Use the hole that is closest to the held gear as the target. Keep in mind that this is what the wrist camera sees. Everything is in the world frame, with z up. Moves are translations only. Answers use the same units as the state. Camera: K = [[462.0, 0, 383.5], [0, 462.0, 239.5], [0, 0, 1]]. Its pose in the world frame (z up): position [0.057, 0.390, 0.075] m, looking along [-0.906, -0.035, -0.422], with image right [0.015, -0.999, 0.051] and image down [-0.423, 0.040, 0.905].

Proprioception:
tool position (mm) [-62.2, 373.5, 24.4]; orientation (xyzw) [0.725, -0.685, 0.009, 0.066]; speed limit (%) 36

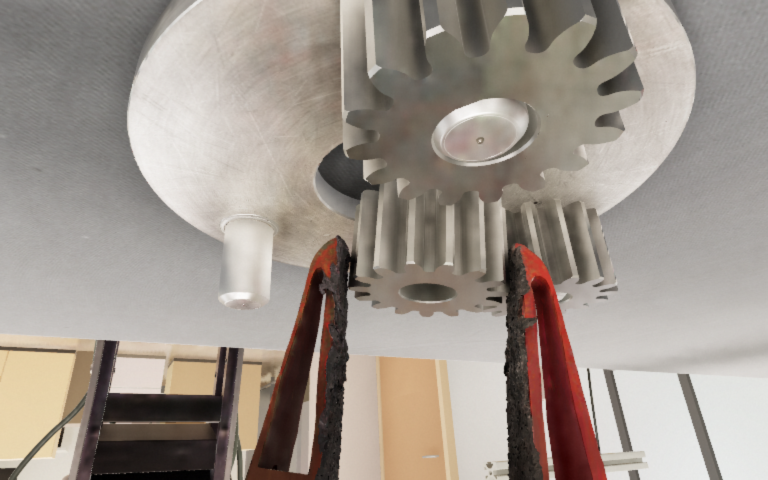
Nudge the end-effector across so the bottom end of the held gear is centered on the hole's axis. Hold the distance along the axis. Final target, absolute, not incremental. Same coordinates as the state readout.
[-53.4, 380.0, 24.4]
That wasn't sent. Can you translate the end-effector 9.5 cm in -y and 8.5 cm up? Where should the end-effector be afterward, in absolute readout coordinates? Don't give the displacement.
[-62.2, 278.5, 109.4]
